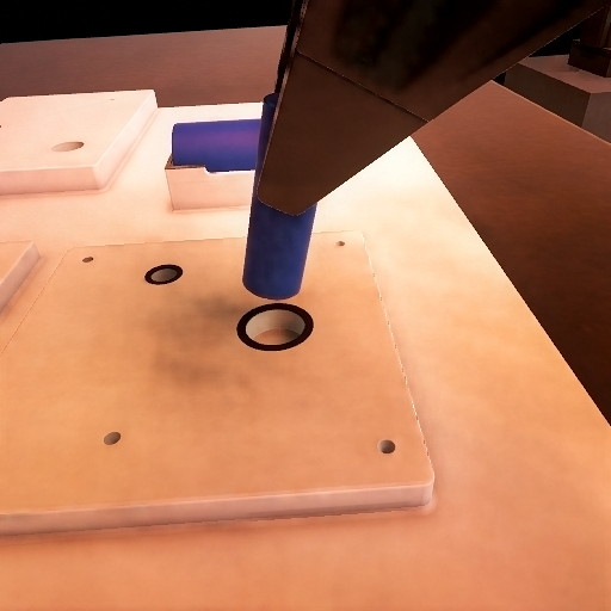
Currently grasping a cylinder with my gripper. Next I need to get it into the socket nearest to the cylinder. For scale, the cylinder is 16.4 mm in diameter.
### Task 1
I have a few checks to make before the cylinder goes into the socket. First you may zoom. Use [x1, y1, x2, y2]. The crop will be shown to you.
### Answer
[180, 170, 400, 390]
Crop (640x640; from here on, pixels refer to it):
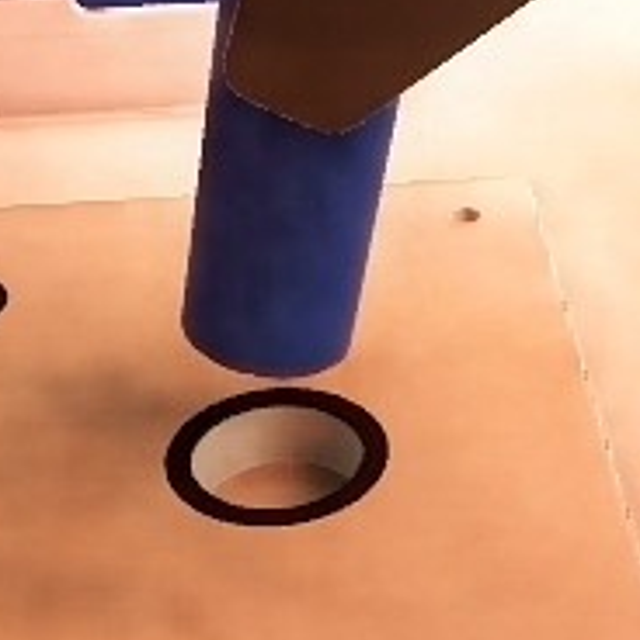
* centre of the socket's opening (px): [276, 452]
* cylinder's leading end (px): [266, 332]
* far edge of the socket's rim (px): [271, 401]
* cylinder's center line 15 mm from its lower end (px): [288, 194]
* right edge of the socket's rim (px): [363, 444]
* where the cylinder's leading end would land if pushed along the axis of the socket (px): [276, 435]
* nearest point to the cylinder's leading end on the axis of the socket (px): [266, 348]
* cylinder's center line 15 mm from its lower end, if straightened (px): [253, 193]

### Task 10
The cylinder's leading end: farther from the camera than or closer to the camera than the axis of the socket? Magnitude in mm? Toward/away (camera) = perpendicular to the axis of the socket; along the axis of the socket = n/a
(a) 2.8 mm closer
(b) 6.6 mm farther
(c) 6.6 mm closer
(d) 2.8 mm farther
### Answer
d

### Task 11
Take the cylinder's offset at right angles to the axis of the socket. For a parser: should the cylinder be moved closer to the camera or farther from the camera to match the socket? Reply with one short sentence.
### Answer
It should be moved closer to the camera.
